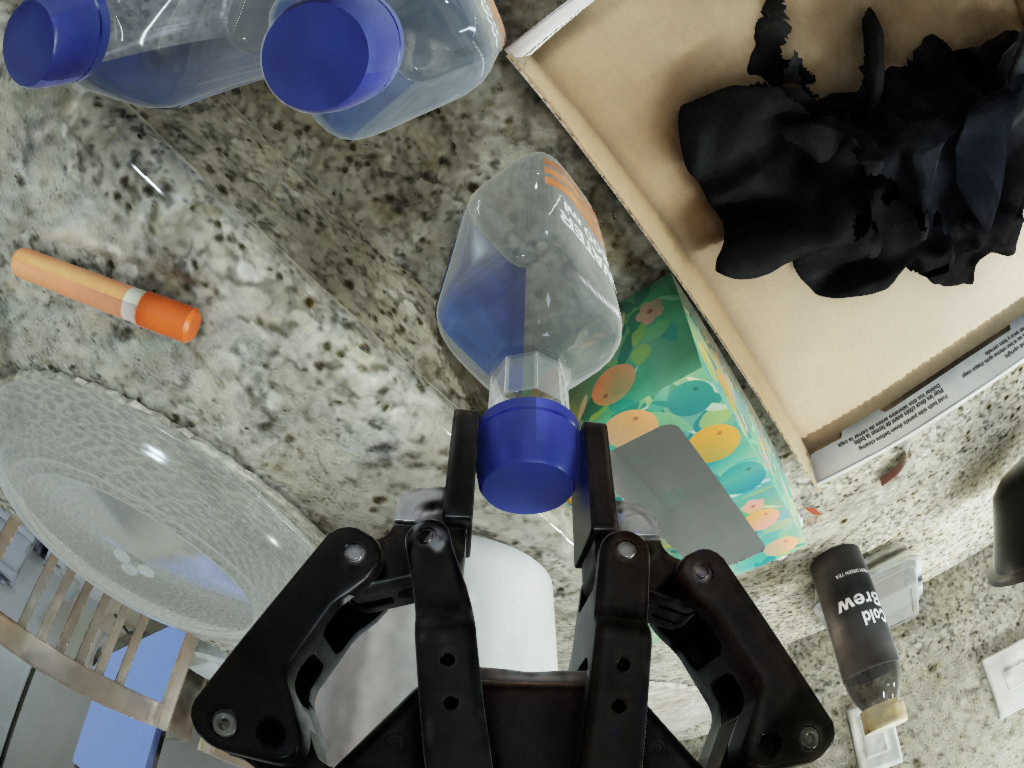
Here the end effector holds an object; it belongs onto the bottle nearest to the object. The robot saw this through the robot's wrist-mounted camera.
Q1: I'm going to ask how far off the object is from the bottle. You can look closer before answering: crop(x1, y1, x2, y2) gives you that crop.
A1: crop(440, 330, 630, 520)
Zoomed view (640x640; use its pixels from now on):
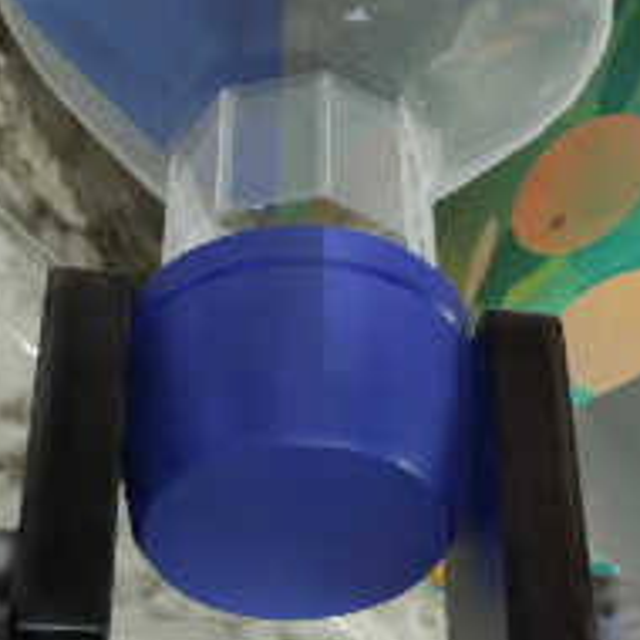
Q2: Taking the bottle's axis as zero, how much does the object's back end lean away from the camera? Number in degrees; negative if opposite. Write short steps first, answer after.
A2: Leading end at [294, 342]
20 mm back along its center line: [296, 523]
If it were straight, that would be at [292, 514]
The difference has a component of 9.1 px away from the camera
At about 7.73 px/mm, that's 9.1 / 7.73 = 1.2 mm
Its back end leans asin(1.2 / 20) = 3° that way, so its leading end points toward the camera
Answer: 3
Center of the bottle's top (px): [300, 291]
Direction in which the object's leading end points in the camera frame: [0.01, -0.68, 0.73]
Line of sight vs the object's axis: 48°
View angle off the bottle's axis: 43°
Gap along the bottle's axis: 6.9 mm
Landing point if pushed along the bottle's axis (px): [295, 290]
